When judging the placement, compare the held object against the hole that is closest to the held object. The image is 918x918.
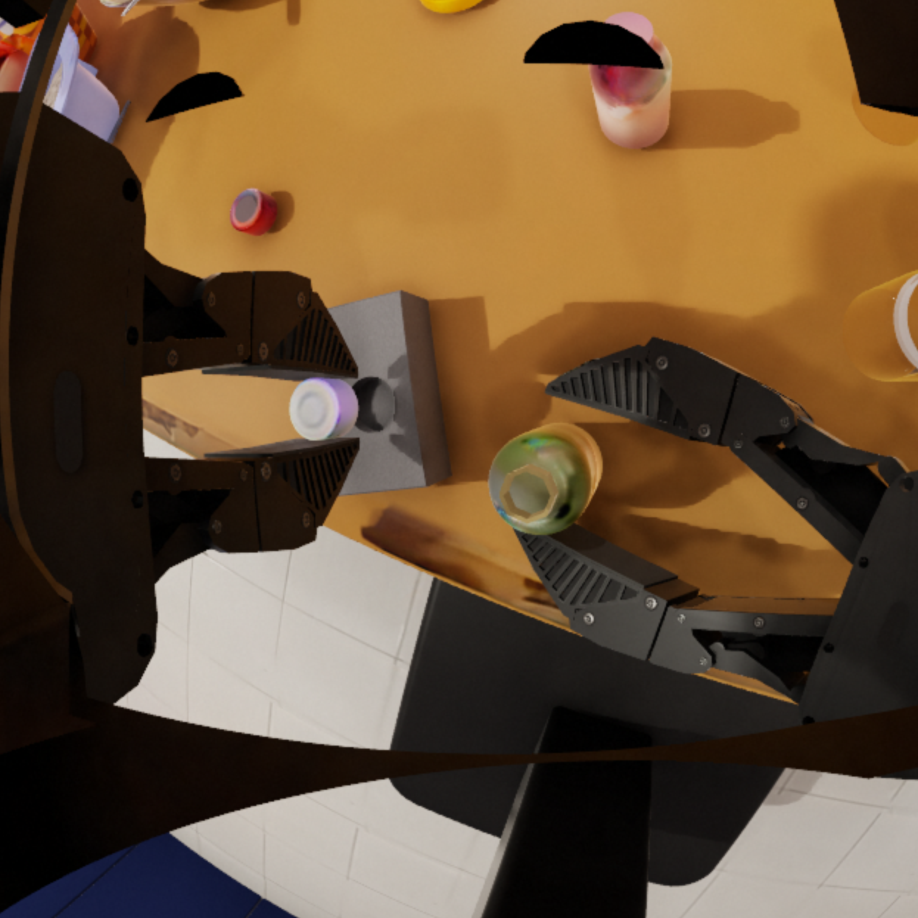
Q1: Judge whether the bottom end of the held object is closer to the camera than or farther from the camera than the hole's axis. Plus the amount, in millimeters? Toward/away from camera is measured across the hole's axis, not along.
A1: farther, 3 mm
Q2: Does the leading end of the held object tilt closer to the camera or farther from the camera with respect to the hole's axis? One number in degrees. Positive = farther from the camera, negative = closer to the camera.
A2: 1
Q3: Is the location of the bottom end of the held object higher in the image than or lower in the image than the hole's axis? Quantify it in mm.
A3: 0 mm
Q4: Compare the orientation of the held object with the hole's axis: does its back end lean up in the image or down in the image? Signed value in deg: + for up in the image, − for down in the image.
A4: 1
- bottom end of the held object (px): [334, 408]
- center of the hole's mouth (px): [370, 404]
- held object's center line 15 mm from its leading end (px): [313, 409]
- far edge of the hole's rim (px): [346, 406]
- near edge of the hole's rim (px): [395, 402]
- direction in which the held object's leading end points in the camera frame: [0.13, -0.09, 0.99]
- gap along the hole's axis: 25 mm
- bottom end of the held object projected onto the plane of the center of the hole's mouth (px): [364, 405]
